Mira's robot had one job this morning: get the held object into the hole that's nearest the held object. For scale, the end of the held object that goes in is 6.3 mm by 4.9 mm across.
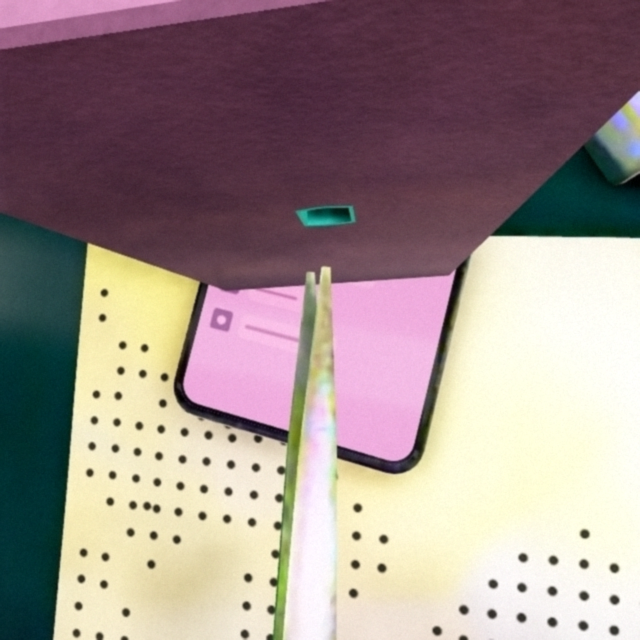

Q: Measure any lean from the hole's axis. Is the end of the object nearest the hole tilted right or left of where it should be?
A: right

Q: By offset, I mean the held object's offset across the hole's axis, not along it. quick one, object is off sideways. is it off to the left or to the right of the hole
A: to the left

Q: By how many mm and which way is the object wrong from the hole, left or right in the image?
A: 1.7 mm left

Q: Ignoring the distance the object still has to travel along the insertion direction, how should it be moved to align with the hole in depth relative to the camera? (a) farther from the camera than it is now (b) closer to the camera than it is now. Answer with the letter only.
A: b

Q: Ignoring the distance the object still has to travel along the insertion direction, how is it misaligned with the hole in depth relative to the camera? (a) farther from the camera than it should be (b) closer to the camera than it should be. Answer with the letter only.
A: a
